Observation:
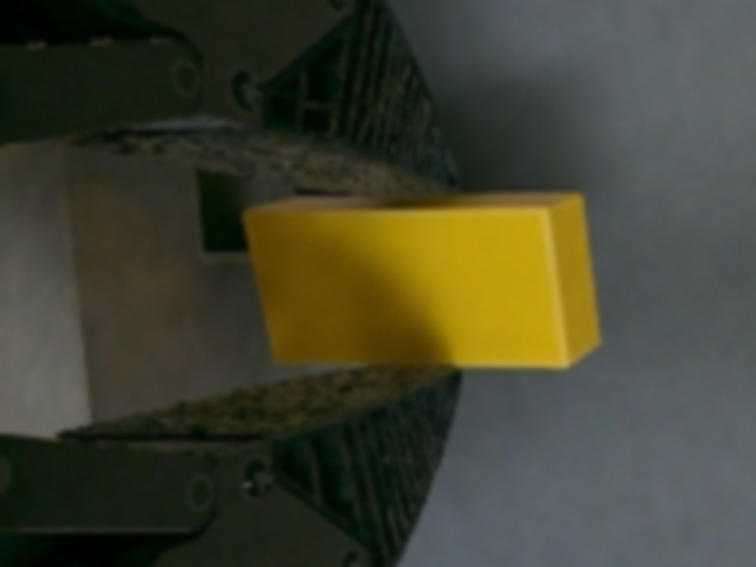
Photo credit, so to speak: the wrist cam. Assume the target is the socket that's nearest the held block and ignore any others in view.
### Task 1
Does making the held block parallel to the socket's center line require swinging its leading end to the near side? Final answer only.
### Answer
Yes
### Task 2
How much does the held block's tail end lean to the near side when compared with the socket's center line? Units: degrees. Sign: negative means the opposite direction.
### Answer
7
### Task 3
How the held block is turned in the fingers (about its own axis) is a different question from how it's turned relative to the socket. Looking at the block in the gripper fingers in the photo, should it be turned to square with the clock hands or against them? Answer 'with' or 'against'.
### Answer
with
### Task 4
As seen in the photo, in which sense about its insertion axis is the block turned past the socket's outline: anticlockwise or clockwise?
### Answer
anticlockwise
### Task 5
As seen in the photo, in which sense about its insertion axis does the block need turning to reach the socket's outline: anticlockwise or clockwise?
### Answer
clockwise
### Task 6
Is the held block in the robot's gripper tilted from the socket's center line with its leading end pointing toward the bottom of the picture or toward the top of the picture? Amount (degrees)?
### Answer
Up, 1°
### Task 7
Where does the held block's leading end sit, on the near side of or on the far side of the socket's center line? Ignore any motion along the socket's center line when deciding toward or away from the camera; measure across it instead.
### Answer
Near side
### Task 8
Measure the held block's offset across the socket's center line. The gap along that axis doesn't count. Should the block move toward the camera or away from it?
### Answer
away
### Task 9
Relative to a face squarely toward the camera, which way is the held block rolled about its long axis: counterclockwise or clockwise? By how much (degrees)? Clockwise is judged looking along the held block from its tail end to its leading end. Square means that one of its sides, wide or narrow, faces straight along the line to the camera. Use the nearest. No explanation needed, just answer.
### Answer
Counterclockwise, 15°
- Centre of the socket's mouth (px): (231, 164)
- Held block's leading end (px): (284, 279)
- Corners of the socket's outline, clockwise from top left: (185, 65), (256, 79), (271, 251), (203, 256)
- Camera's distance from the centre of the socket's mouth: 23.0 cm
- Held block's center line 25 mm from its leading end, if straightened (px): (416, 276)
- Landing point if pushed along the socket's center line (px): (225, 281)
